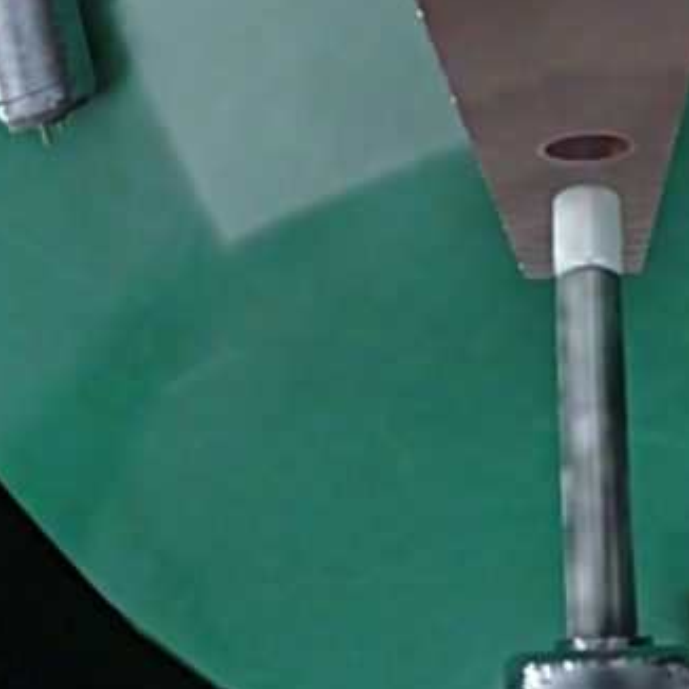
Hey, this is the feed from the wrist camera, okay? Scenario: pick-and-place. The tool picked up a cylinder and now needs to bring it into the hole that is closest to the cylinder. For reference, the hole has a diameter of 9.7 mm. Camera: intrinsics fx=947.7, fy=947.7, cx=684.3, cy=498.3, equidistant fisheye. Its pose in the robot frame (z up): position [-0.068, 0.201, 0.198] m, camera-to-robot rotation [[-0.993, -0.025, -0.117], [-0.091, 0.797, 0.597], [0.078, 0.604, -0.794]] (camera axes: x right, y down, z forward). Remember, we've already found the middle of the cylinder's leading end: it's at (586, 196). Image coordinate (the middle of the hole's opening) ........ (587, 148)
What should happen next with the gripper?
Tilt the cylinder's back end 12° farther from the camera, pivoting on its leading end. Then slide it straight in.

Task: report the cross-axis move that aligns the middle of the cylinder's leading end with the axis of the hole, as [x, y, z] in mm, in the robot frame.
[-0.3, -0.2, 0.3]

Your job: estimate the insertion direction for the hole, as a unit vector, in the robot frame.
[0.10, -0.82, -0.56]
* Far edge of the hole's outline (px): (587, 160)
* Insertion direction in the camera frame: [-0.07, -1.00, -0.06]
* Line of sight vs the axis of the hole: 72°
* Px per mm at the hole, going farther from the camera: 2.7
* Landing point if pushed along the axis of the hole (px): (584, 149)
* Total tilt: 12°
